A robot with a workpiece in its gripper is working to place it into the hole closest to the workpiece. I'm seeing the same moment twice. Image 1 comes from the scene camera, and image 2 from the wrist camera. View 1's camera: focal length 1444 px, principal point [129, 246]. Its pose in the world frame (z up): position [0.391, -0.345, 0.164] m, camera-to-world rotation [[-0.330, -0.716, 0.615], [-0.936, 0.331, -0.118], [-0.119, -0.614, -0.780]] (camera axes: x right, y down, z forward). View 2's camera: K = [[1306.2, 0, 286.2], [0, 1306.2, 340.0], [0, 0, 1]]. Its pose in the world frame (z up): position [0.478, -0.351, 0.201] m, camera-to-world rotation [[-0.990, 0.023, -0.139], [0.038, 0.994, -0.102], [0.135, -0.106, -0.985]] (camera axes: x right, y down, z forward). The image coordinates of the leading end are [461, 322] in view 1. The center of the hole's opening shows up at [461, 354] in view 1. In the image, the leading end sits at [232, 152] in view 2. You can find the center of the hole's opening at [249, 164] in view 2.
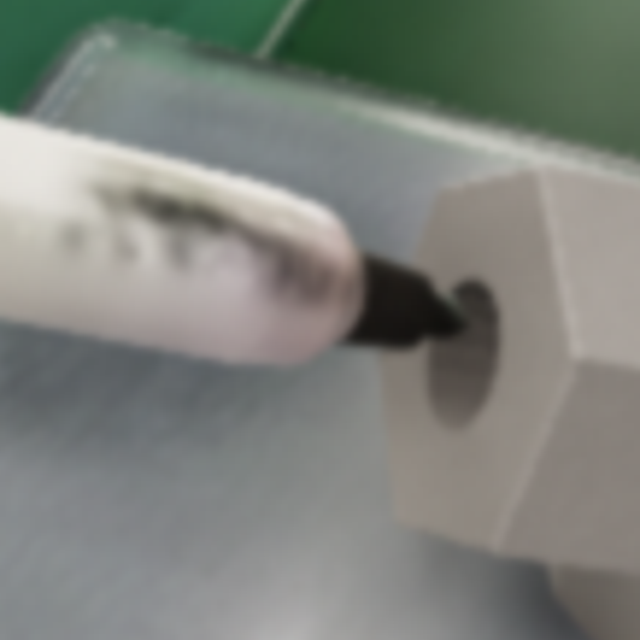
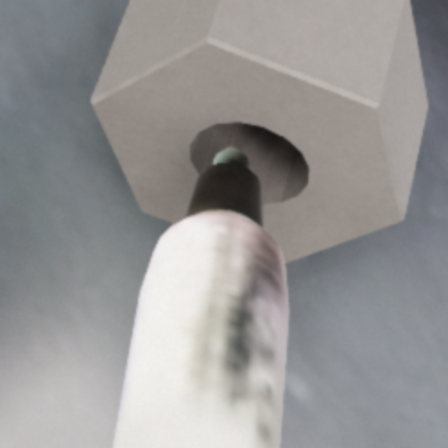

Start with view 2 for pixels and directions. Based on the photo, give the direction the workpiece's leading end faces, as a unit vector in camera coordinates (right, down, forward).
[0.05, -0.74, 0.67]
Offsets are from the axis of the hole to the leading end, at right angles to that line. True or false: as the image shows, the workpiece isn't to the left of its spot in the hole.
False
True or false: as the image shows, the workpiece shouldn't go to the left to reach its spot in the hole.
True
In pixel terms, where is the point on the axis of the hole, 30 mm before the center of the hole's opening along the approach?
[188, 368]
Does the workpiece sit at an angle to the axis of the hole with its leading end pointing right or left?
Left
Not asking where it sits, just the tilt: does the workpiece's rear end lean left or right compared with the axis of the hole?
Right
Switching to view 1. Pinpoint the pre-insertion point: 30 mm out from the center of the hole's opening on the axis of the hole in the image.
[170, 305]
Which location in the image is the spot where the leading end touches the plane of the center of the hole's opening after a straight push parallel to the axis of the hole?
[467, 323]
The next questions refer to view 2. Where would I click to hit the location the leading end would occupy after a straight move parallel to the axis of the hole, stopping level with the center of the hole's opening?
[233, 148]
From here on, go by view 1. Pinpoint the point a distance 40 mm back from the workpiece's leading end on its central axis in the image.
[101, 240]
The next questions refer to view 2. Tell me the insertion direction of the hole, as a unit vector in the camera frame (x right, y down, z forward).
[0.21, -0.83, 0.52]
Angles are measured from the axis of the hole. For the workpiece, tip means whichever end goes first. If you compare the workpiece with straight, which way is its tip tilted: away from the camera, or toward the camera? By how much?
Away from the camera, 12 degrees
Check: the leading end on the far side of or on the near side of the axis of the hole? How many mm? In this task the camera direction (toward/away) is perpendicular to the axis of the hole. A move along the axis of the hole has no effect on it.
Near side, 2 mm
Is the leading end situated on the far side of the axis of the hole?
No
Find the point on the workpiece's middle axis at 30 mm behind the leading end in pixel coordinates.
[210, 334]
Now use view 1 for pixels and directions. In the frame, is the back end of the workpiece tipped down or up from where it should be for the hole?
up
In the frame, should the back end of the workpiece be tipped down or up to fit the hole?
down
